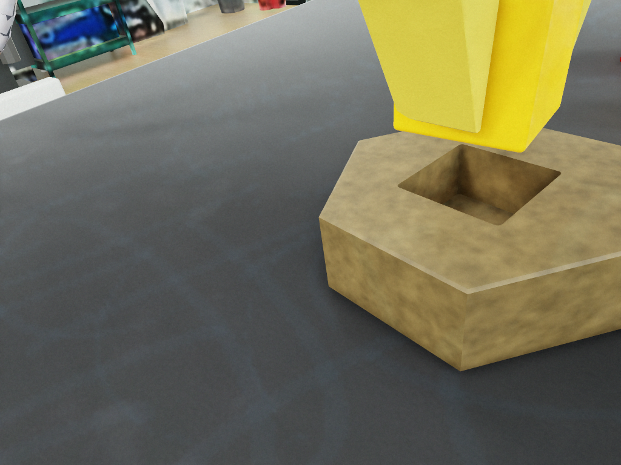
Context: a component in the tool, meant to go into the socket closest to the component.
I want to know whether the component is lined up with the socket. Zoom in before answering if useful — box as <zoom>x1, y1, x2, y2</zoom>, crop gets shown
<zoom>260, 0, 600, 340</zoom>
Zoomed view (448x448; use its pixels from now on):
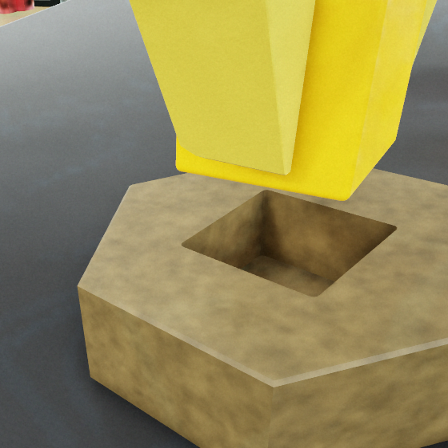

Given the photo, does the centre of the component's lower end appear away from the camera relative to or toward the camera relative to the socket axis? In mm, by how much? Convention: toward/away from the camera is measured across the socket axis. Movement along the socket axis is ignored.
toward, 3.6 mm

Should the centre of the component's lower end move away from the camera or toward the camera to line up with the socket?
away

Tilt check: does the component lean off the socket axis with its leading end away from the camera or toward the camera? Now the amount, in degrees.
toward, 3°

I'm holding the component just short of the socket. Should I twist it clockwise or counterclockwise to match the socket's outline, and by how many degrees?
Clockwise, 12 degrees.

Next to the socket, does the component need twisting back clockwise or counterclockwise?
clockwise

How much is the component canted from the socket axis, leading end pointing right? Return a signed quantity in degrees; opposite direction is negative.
-2

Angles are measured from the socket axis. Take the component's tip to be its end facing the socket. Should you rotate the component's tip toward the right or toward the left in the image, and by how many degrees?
Toward the right, 2°

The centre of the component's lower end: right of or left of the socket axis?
left

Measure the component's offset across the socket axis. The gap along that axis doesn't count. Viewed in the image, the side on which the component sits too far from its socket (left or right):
Left

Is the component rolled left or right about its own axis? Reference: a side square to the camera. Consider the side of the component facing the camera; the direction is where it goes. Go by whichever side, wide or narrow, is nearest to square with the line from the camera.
left

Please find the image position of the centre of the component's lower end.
(286, 157)

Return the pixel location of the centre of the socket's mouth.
(286, 236)

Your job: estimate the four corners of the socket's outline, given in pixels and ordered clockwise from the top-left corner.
(178, 245), (265, 189), (399, 227), (315, 298)

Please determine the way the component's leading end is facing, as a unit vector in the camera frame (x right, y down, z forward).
[0.08, 0.83, 0.56]

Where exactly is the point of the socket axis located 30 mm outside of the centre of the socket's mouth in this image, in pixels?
(300, 88)

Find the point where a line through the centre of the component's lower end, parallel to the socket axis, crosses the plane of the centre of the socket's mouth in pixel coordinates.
(278, 245)

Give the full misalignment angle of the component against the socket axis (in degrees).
4°
